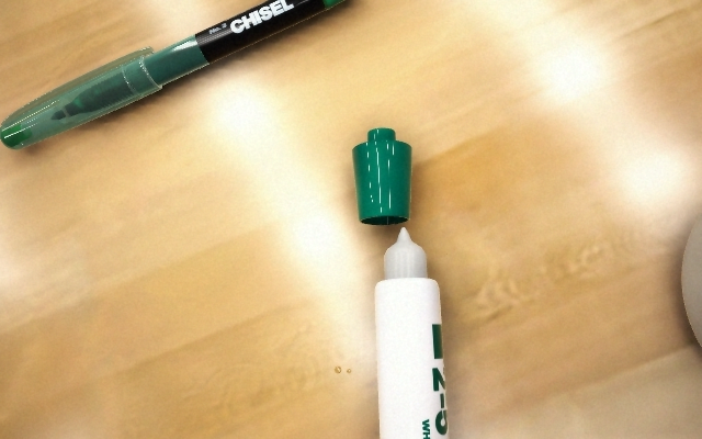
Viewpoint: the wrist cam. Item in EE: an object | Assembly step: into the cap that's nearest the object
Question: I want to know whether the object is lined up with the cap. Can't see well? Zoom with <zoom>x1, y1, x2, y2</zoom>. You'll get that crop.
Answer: <zoom>280, 160, 540, 420</zoom>
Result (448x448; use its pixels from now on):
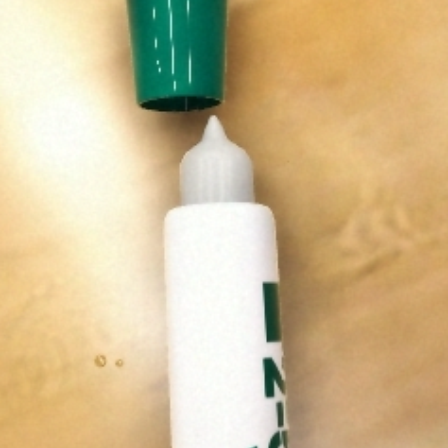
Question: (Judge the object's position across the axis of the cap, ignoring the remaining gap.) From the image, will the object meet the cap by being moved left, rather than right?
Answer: Yes
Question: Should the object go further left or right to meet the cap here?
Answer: left
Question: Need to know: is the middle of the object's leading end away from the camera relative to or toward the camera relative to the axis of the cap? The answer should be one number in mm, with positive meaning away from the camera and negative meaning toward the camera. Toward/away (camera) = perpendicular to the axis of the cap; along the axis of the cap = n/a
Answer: -6
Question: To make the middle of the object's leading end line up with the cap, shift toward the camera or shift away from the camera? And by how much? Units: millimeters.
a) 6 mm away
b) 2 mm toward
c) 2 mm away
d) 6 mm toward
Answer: a
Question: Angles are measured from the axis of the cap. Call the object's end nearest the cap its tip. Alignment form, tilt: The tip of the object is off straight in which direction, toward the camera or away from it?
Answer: The tip is off straight by 2.5° away from the camera.
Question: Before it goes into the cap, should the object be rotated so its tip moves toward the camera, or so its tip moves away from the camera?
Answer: It should be rotated so its tip moves toward the camera.
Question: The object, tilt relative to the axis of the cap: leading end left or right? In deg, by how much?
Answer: Left, 0.5 degrees
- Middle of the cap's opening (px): [180, 104]
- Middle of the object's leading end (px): [213, 116]
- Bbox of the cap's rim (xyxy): [140, 96, 220, 111]
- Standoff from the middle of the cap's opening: 3 mm
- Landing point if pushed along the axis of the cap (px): [212, 96]
